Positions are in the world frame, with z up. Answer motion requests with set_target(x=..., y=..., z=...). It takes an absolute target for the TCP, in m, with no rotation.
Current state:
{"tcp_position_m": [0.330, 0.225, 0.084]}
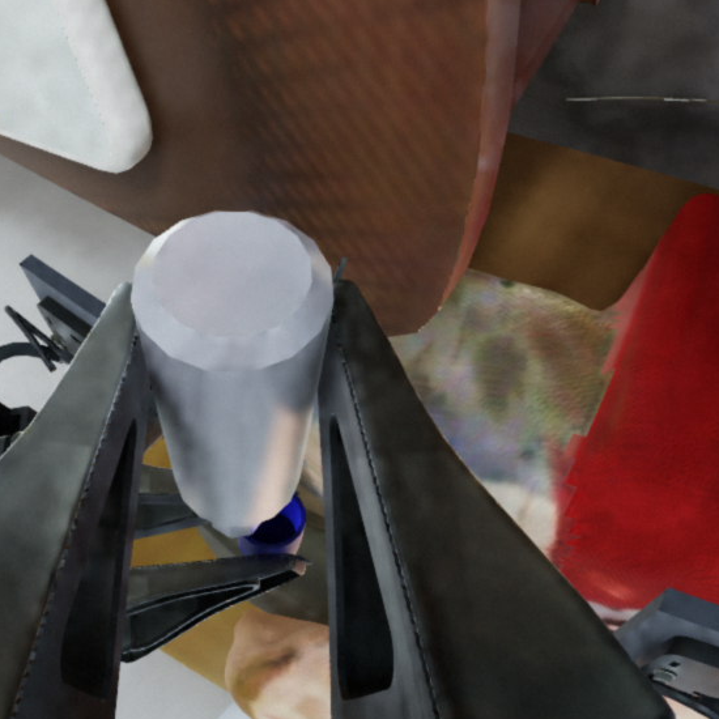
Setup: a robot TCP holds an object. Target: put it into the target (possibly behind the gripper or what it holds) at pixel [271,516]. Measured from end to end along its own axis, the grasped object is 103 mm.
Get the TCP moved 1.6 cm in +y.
set_target(x=0.330, y=0.241, z=0.084)
